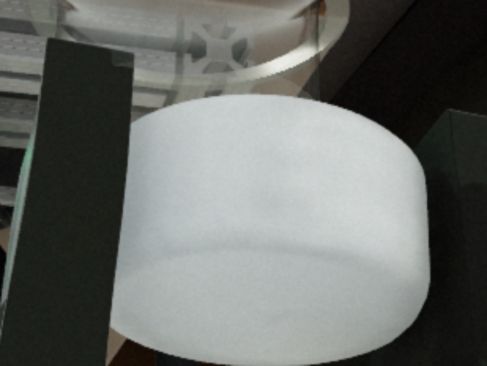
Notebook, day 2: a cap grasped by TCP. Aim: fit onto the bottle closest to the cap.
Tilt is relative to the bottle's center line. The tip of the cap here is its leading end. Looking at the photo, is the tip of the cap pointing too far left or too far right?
It's pointing too far right.
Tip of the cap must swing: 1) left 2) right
1
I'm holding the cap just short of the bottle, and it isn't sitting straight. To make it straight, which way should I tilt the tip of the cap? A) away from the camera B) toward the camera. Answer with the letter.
B
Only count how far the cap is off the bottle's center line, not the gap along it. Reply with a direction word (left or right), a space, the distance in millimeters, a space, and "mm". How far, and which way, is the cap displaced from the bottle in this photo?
right 6.0 mm
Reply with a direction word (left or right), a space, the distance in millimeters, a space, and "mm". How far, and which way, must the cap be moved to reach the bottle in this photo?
left 6.0 mm
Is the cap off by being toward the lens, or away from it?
Away from the lens, 5.5 mm.
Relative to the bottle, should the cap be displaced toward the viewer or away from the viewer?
Toward the viewer
